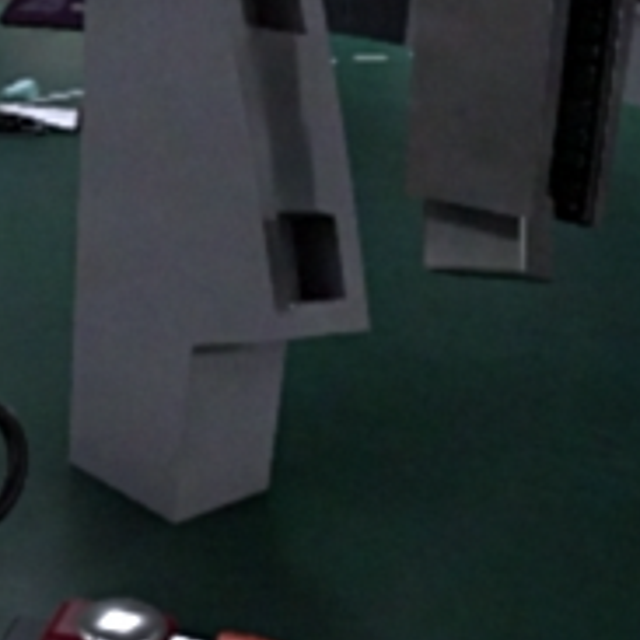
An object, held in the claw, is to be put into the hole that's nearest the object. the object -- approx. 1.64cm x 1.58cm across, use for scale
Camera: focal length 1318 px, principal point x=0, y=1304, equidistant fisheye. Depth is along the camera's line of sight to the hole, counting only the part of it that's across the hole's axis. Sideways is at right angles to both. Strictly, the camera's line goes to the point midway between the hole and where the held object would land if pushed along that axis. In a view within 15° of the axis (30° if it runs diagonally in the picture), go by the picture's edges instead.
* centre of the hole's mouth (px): x=312, y=257
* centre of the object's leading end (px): x=442, y=230
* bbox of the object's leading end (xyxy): [420, 181, 462, 277]
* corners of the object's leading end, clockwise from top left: x=420, y=181, x=461, y=193, x=462, y=277, x=422, y=270
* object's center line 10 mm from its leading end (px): x=498, y=233
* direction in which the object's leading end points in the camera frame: [-0.74, -0.40, 0.54]
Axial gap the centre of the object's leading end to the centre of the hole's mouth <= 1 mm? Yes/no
no
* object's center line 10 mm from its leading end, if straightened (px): x=496, y=229
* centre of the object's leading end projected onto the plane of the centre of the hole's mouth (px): x=293, y=238
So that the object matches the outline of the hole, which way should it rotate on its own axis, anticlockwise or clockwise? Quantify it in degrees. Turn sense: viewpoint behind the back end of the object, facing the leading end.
5 degrees anticlockwise
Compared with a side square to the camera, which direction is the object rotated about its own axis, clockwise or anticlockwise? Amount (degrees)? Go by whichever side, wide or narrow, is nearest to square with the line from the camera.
6 degrees clockwise
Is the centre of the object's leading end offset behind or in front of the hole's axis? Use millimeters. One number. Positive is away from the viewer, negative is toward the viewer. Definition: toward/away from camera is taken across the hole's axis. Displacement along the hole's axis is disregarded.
-5.1
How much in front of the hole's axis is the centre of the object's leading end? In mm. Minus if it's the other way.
5.1
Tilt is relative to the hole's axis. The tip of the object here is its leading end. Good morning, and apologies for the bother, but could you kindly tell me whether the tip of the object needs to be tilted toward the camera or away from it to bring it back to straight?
Away
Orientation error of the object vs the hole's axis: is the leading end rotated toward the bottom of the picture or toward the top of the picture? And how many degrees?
3 degrees up
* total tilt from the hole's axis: 6 degrees
